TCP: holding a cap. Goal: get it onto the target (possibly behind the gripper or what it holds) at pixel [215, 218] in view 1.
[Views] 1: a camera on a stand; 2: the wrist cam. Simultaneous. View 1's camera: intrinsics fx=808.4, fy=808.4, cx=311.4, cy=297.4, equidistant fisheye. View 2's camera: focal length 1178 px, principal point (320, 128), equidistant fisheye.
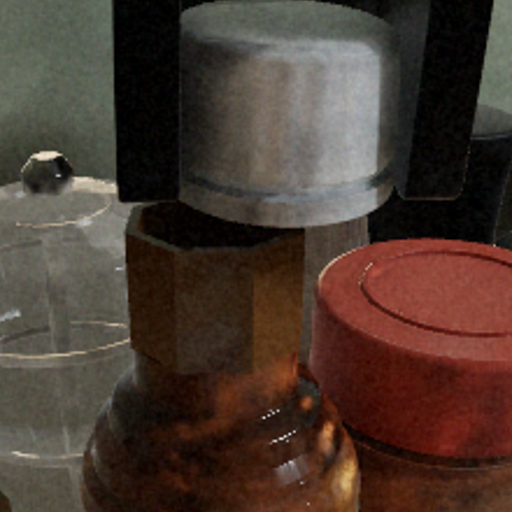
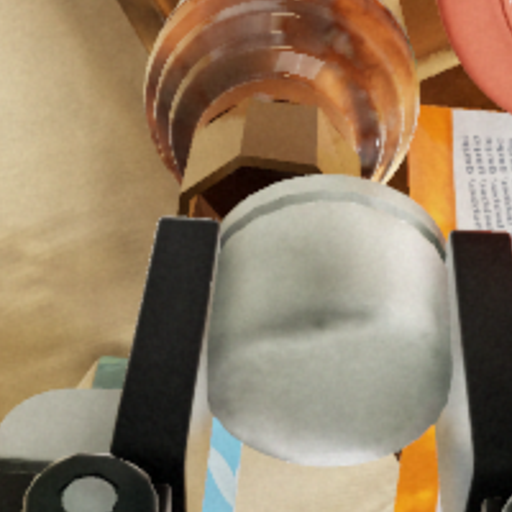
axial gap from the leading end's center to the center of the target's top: 6.0 mm
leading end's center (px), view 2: (328, 271)
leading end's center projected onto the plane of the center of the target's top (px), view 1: (276, 217)
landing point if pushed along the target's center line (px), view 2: (329, 245)
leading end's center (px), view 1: (277, 174)
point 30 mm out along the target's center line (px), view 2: (250, 391)
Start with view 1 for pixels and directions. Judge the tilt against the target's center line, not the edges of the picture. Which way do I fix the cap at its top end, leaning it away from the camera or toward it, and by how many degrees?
Away from the camera, 7°
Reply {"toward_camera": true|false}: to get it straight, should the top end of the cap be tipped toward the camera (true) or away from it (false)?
{"toward_camera": false}
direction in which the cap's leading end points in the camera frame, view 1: [-0.08, 0.84, 0.54]
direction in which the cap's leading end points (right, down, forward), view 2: [0.01, -0.56, 0.83]
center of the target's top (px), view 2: (266, 239)
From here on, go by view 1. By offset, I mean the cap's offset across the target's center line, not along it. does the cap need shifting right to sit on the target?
no
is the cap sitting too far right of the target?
yes
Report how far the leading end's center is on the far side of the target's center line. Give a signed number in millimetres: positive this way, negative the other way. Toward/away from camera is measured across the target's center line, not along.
0.5
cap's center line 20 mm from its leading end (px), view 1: (288, 21)
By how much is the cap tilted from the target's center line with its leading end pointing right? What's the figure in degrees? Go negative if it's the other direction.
-1
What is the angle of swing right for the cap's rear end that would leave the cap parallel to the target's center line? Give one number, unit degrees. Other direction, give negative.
-1
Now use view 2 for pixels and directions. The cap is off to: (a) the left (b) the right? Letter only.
b
